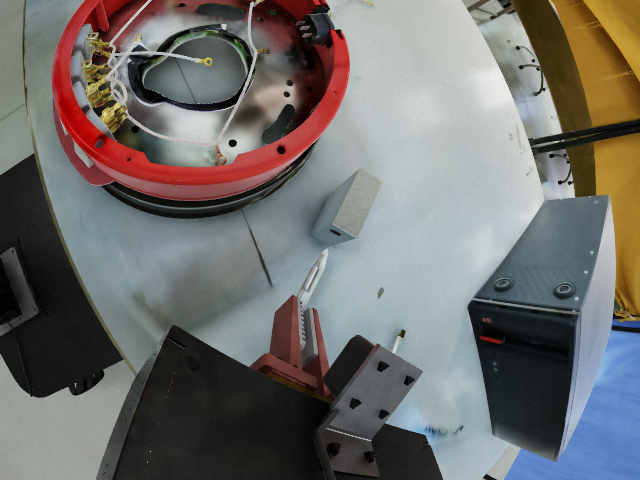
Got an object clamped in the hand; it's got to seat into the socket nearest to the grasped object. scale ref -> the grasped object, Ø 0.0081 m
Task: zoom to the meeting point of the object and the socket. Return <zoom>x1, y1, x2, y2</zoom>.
<zoom>270, 200, 370, 300</zoom>
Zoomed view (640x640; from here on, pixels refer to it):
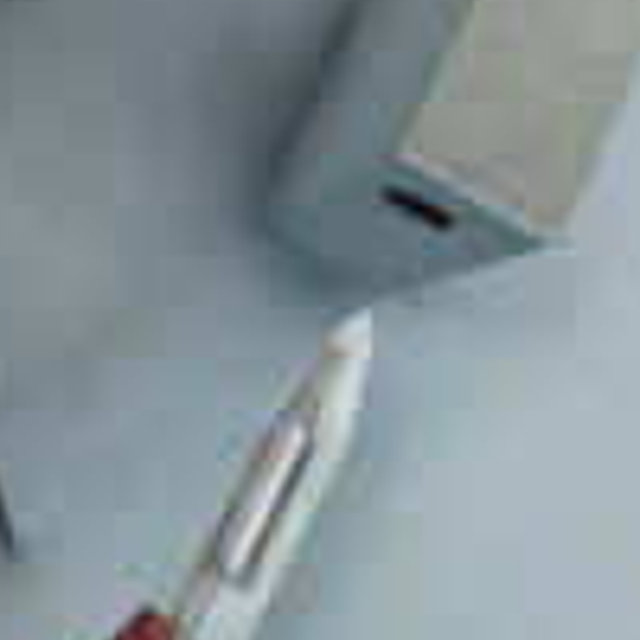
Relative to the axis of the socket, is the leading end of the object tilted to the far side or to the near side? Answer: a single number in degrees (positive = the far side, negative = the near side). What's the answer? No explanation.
11
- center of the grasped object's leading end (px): (367,313)
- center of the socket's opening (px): (418,208)
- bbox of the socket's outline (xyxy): [382, 188, 455, 228]
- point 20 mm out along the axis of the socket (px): (340,366)
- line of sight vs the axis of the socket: 74°
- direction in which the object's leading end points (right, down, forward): [0.43, -0.81, 0.41]
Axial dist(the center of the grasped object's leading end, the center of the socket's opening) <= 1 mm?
no
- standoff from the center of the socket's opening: 13.2 mm
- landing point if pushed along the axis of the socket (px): (418,209)
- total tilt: 11°
